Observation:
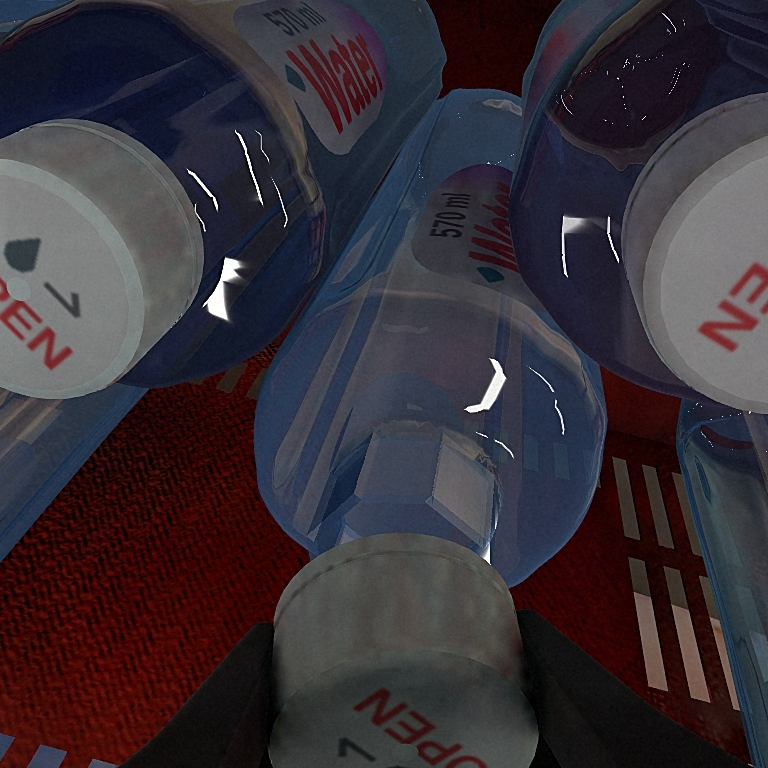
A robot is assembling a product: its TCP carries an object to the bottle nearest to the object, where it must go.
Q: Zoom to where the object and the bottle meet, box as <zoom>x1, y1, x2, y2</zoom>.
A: <zoom>190, 348, 610, 768</zoom>
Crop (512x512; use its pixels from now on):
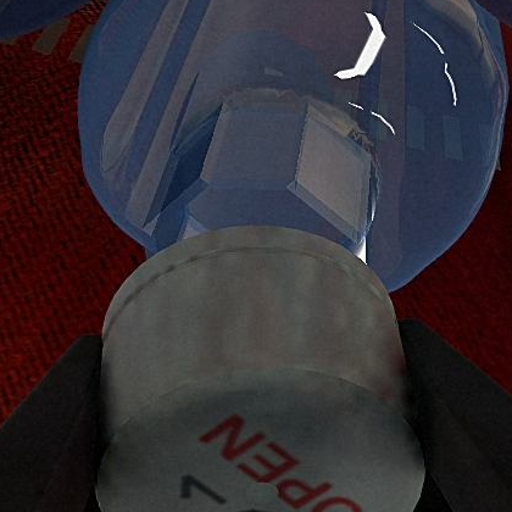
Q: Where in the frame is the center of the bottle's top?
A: (254, 269)
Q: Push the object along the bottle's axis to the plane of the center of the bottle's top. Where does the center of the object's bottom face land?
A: (256, 302)
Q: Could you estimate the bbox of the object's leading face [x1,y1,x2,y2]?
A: [103, 222, 395, 440]
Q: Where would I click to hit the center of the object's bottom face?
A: (249, 338)
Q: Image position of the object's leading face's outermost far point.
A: (229, 440)
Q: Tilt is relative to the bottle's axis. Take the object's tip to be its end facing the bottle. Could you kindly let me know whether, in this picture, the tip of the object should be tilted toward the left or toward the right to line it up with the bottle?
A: The tip should be tilted toward the right.
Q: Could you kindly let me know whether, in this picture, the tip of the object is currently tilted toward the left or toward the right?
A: The tip is tilted toward the left.
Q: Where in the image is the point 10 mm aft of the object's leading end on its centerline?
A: (255, 411)
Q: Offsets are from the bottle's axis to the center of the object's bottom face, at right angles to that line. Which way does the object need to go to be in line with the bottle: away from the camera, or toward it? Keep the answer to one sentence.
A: It needs to go toward the camera.
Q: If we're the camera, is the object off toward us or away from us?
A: away from us
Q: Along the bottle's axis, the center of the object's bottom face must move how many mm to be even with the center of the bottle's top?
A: 6 mm
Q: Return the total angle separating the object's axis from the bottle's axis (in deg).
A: 12
